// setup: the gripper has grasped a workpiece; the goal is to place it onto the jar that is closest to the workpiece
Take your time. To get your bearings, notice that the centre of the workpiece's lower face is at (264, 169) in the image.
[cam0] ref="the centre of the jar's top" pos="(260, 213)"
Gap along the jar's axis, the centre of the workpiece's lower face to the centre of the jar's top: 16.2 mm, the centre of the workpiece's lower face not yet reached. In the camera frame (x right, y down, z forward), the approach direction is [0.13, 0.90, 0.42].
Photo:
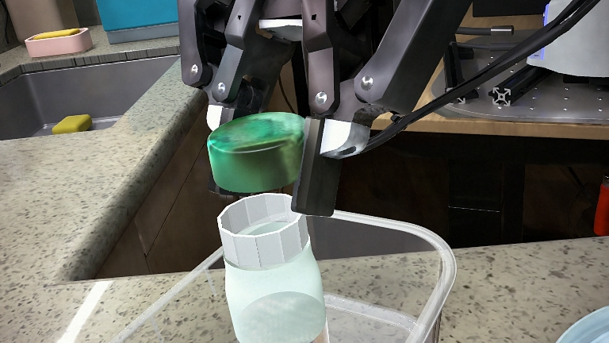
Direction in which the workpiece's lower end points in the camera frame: [0.13, 0.90, 0.42]
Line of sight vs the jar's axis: 62 degrees
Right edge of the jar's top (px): (303, 205)

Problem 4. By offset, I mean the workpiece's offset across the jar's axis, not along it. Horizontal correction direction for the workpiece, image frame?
left

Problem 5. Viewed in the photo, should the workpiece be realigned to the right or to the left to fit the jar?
Left

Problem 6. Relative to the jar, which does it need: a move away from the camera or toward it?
toward

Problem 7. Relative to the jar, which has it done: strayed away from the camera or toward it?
away
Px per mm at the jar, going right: 2.5

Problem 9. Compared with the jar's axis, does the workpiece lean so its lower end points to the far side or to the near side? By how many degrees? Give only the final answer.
0 degrees
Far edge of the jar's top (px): (257, 194)
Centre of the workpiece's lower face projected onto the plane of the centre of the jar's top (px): (270, 203)
